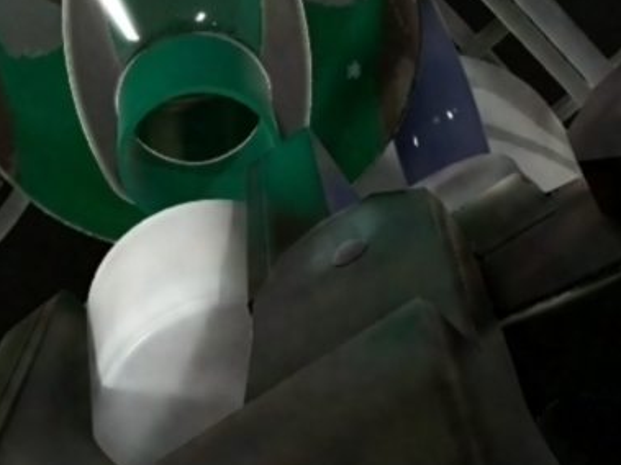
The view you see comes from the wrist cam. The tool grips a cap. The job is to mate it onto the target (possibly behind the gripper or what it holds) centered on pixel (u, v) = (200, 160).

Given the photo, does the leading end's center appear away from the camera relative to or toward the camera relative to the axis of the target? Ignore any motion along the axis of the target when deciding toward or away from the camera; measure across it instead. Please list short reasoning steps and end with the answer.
Leading end at (210, 310), target at (200, 160)
Gap along the axis ≈ 34.8 mm
Pushed straight on, it lands at (195, 138)
Its miss has a component of 22.5 px toward the camera
Scale that way ≈ 7.24 px/mm
Offset = 22.5 / 7.24 = 3.1 mm
Final answer: toward

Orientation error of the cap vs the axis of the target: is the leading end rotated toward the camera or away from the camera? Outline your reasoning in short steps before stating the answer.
If it were straight, the cap would be seen about 36° from end-on
It's seen about 31° from end-on
Its rear end leans 36 - 31 = 5° toward the camera, so its leading end points away from the camera
Final answer: away

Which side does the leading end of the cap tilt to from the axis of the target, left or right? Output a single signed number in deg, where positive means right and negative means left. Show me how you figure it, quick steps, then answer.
Leading end at (210, 310)
10 mm back along its center line: (224, 367)
If it were straight, that would be at (217, 378)
The difference has a component of 8.1 px right
At about 11.47 px/mm, that's 8.1 / 11.47 = 0.7 mm
Its rear end leans asin(0.7 / 10) = 4° that way, so its leading end points left
Final answer: -4

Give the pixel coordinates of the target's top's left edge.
(117, 168)

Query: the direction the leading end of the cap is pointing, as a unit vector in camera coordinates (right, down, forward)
[-0.15, -0.40, 0.91]

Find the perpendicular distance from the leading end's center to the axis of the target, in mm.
3.1 mm
